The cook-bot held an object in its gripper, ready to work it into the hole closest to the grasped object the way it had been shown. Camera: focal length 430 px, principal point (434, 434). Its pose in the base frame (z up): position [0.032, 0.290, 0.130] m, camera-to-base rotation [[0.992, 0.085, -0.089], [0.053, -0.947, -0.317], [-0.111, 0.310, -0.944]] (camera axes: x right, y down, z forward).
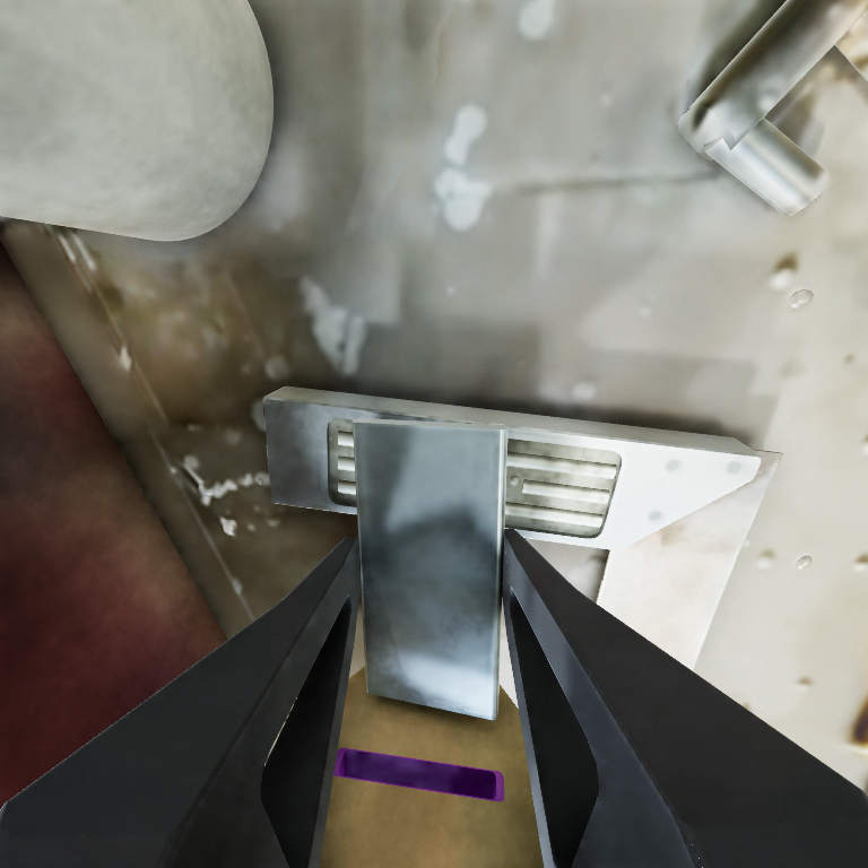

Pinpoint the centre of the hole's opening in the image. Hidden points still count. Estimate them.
(417, 773)

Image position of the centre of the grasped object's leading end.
(430, 699)

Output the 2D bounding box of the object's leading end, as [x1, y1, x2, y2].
[366, 681, 497, 719]

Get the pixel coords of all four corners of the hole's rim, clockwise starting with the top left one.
(345, 749), (496, 772), (496, 800), (337, 774)

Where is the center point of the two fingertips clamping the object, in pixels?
(429, 551)

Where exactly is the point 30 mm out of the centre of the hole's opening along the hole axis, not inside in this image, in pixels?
(422, 682)

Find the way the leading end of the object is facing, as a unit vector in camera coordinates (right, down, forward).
[0.01, 0.97, 0.23]

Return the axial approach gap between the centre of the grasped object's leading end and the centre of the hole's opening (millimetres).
5.0

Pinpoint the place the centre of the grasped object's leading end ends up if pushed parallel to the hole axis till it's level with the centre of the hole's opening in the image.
(429, 712)

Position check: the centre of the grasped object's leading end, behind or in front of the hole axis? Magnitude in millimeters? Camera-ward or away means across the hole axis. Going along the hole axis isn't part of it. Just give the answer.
16.8 mm behind

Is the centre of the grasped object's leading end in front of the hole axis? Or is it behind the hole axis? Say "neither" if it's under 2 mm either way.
Behind

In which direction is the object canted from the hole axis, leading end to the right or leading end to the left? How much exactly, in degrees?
4° right

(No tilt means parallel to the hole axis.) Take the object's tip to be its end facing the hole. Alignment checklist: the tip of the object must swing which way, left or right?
left

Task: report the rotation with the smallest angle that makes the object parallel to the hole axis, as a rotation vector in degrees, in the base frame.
[5, 0, -4]

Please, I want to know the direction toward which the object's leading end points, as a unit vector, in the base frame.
[0.07, -0.99, 0.08]

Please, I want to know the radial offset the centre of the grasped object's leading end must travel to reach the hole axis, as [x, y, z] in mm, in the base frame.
[-1.0, 0.0, 16.9]

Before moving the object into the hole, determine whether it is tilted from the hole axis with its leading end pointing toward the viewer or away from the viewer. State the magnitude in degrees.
5° toward

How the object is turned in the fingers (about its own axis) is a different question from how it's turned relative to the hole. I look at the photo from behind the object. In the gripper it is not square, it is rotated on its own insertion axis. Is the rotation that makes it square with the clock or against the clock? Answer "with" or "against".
against

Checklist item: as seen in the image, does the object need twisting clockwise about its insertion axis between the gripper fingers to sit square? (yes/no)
No

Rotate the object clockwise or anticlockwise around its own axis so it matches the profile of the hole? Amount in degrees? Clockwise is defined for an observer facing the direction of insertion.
8° anticlockwise

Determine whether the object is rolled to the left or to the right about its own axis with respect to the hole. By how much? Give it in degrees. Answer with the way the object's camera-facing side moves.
8° left

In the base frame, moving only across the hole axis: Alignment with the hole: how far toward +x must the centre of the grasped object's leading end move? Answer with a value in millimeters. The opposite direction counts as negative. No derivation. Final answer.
-1.0
